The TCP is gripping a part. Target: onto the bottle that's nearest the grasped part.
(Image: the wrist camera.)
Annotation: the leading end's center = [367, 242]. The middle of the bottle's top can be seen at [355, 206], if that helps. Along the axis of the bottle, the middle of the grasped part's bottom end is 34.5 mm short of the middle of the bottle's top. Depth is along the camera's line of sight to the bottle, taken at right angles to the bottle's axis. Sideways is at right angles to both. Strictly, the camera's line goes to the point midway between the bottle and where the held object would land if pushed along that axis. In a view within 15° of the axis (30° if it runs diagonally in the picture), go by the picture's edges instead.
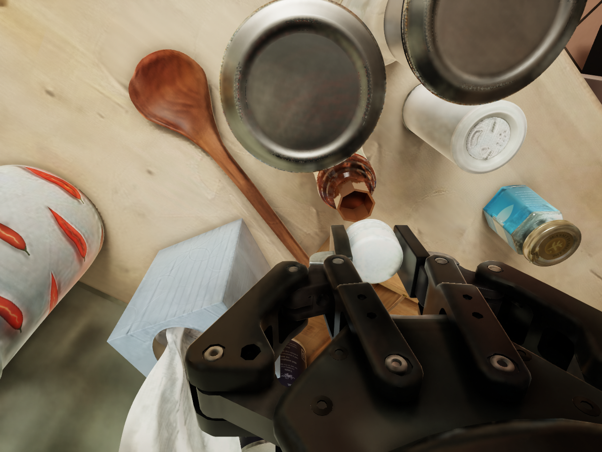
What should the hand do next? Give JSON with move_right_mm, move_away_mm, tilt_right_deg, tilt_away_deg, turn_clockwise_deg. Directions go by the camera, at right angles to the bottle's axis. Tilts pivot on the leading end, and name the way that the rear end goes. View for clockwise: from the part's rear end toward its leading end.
{"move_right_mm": 1.7, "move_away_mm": -4.6, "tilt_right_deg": 0, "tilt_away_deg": 6, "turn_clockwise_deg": 0}
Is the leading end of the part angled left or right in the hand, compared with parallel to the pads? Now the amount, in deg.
0°
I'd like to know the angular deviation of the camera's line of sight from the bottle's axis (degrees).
30°
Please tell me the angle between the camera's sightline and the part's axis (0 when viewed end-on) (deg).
30°
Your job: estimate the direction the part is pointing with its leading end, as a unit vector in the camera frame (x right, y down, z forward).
[0.00, -0.43, 0.90]
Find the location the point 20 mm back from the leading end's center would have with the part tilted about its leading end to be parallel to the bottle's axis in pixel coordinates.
[376, 265]
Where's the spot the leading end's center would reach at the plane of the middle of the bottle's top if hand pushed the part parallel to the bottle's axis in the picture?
[355, 213]
